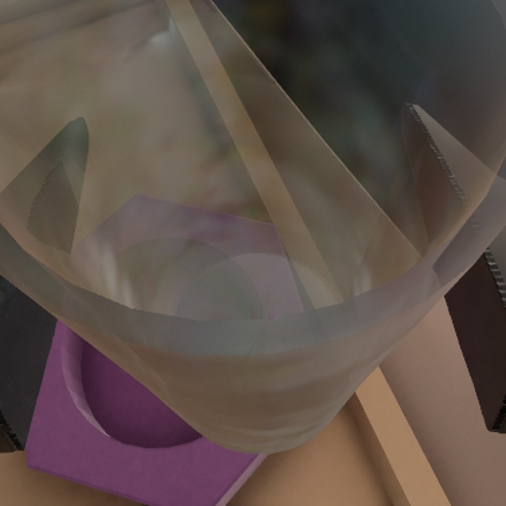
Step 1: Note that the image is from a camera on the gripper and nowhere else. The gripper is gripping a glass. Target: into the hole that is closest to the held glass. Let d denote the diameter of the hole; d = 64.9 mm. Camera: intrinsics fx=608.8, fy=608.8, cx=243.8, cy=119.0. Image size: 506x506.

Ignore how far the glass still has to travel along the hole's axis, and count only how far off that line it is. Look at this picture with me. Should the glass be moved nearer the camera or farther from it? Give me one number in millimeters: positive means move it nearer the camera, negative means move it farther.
-13.1 mm
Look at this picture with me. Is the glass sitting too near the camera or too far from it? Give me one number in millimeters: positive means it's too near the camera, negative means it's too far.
+13.1 mm
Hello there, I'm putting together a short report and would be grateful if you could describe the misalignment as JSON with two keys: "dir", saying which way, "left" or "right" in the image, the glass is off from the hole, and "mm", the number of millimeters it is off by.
{"dir": "right", "mm": 27.2}
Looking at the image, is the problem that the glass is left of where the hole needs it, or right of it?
It's right of it.
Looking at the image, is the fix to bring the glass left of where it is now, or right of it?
The fix is to bring it left.
